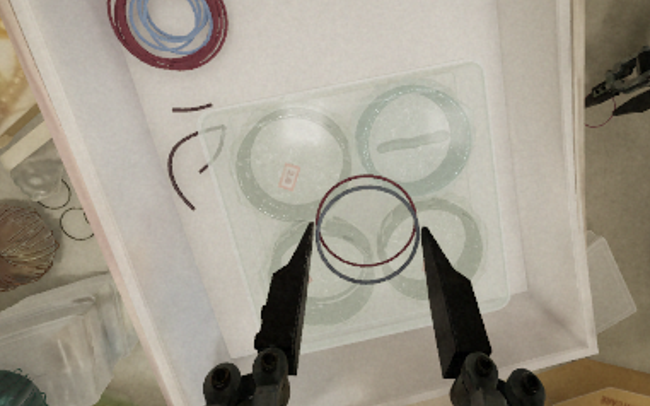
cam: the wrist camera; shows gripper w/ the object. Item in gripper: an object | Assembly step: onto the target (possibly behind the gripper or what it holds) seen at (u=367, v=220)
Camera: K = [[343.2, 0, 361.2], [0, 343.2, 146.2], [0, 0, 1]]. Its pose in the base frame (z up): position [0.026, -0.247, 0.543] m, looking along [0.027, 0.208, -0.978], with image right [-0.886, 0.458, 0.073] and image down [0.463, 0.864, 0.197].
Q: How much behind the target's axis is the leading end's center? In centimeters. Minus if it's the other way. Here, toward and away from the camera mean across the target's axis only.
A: -0.08

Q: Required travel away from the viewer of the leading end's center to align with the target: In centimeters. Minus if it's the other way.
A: 0.08

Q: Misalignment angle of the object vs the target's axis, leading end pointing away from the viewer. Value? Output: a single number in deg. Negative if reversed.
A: 3

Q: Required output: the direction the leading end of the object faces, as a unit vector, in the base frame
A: [0.00, 0.05, -1.00]

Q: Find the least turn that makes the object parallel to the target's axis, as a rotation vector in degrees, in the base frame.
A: [-3, 0, 0]

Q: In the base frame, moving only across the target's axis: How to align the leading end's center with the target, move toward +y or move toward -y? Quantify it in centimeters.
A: 0.12 cm +y

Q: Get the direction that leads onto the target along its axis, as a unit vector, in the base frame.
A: [0.00, 0.00, -1.00]
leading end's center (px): (367, 235)
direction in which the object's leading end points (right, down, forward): [-0.05, -0.15, 0.99]
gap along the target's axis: 1.85 cm
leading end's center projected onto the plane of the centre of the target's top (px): (364, 219)
